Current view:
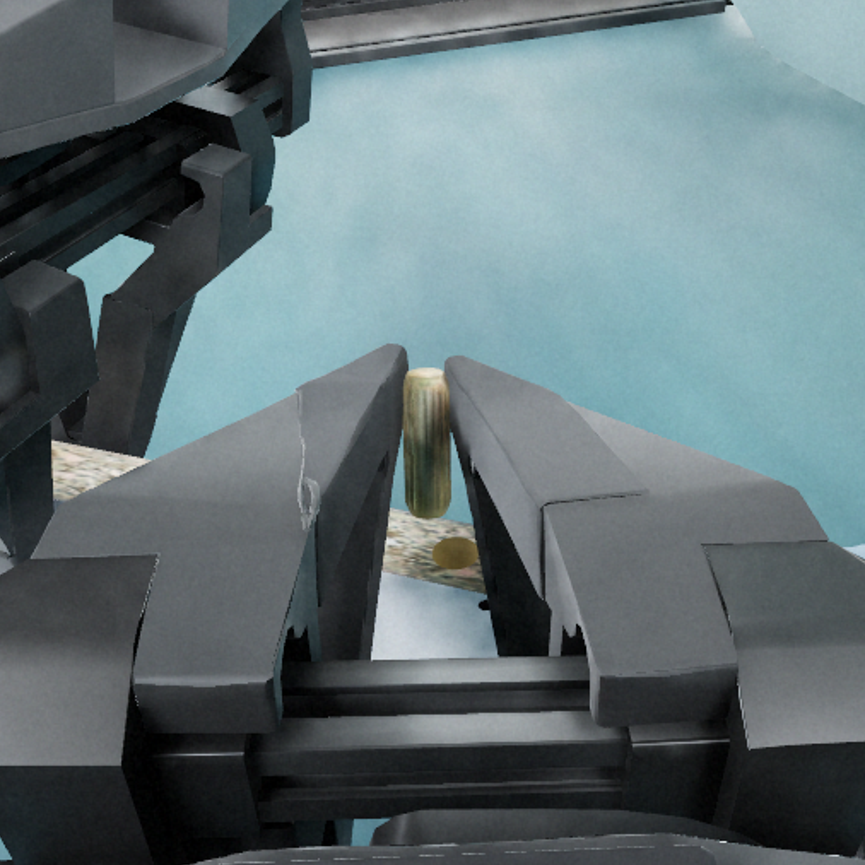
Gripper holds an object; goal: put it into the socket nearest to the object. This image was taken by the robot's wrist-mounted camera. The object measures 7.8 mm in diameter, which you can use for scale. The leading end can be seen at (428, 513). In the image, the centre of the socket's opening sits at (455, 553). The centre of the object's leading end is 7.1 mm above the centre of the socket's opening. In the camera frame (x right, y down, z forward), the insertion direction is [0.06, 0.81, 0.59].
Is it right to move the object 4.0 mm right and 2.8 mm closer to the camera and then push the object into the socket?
Not yet. Tilt the object's top 3.4° left and 17.4° closer to the camera, pivoting on its leading end. Then make that move, and push it straight in.
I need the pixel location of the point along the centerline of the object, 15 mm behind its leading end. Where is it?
(426, 429)
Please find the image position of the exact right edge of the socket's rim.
(479, 551)
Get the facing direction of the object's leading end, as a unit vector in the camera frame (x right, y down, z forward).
[0.02, 0.95, 0.32]
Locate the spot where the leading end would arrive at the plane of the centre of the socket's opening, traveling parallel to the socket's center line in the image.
(431, 544)
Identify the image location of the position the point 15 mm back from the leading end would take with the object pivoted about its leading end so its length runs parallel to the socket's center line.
(421, 442)
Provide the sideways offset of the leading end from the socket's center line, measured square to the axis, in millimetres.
4.9
